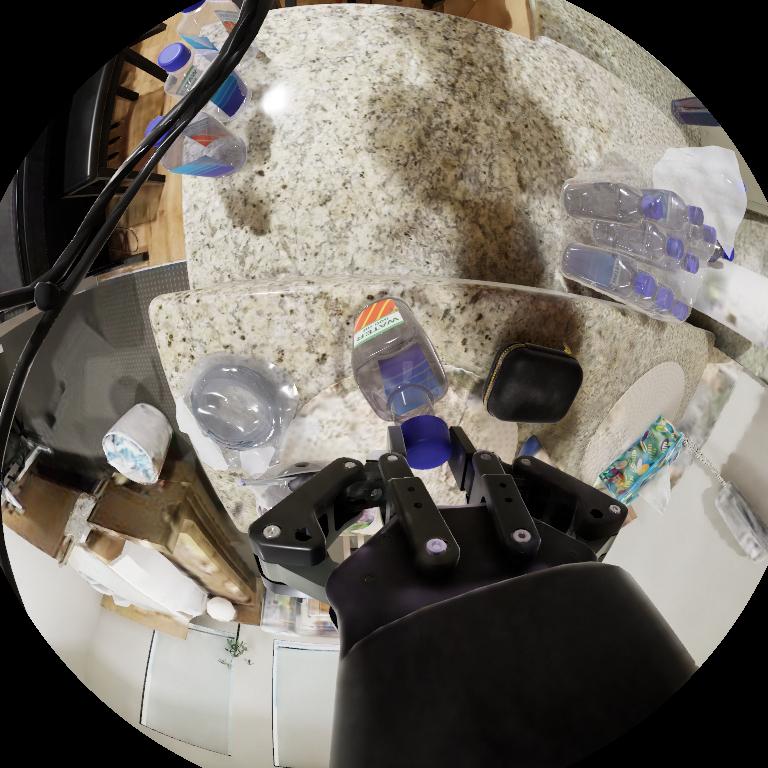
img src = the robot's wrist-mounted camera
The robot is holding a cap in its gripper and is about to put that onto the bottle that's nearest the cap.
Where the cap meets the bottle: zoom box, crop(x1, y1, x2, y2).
crop(380, 370, 480, 470)
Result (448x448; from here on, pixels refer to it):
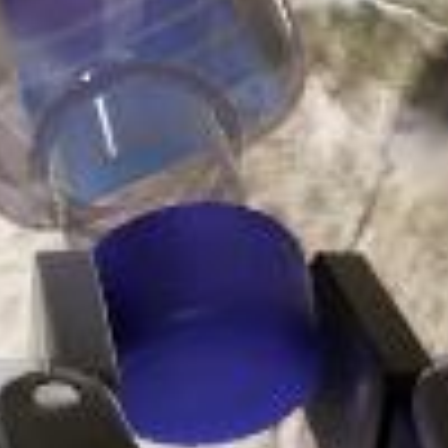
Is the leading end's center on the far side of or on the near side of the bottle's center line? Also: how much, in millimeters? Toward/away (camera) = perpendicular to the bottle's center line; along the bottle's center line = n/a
Far side, 5.7 mm
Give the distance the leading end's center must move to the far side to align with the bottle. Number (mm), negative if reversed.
-5.7
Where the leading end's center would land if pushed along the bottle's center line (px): x=180, y=244
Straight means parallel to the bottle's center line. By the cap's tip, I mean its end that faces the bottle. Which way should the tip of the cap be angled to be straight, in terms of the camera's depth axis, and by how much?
Away from the camera, 6°
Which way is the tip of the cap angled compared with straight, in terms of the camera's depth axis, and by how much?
Toward the camera, 6°
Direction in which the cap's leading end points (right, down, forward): [-0.01, -0.63, 0.77]
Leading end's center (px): x=192, y=280
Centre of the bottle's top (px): x=156, y=219
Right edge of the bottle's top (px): x=246, y=189
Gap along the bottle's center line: 7.7 mm
